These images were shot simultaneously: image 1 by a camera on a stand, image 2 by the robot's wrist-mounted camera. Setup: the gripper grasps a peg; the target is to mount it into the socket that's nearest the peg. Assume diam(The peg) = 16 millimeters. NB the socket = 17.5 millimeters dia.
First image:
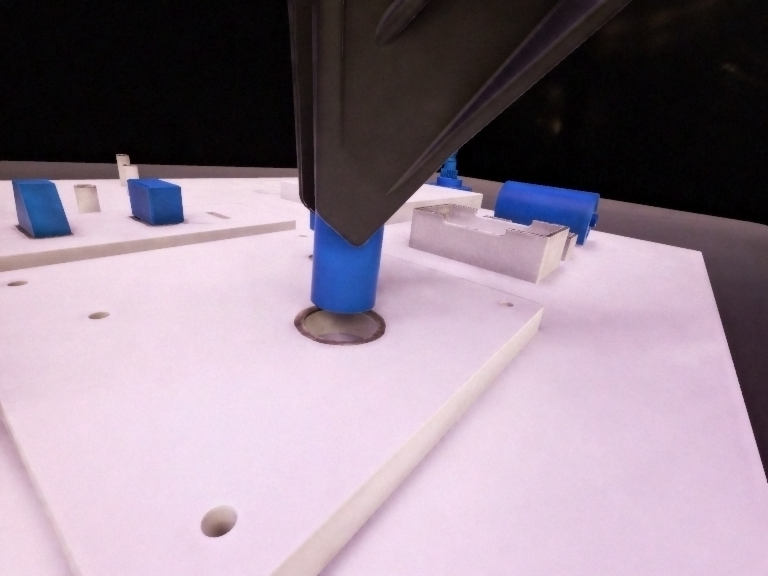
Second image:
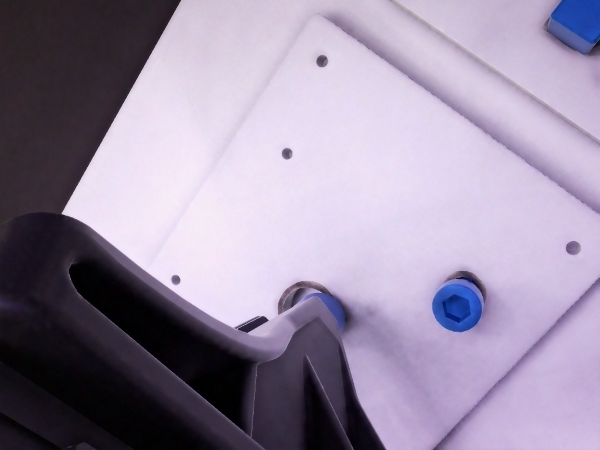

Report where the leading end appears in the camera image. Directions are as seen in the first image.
[343, 301]
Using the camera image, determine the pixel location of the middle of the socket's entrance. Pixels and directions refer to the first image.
[341, 322]
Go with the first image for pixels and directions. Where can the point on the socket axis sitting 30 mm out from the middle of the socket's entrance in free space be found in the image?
[349, 193]
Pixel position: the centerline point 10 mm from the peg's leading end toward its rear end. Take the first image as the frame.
[346, 263]
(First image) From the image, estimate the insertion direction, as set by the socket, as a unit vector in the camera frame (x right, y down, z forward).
[-0.10, 0.92, 0.37]
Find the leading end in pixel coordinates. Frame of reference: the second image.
[320, 317]
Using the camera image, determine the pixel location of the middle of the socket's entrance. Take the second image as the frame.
[308, 314]
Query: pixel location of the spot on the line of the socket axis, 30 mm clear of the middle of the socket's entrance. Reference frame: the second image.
[270, 341]
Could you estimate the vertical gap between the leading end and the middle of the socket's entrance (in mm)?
3
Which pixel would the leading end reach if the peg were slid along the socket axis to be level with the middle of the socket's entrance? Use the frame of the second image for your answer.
[323, 314]
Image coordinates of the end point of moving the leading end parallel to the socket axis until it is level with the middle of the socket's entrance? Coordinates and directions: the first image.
[342, 312]
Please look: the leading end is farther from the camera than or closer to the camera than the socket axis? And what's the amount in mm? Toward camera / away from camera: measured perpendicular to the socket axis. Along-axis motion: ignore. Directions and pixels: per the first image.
5 mm farther
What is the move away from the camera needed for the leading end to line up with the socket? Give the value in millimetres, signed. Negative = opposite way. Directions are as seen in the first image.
-5
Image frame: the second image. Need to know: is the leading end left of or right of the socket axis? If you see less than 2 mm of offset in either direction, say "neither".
right
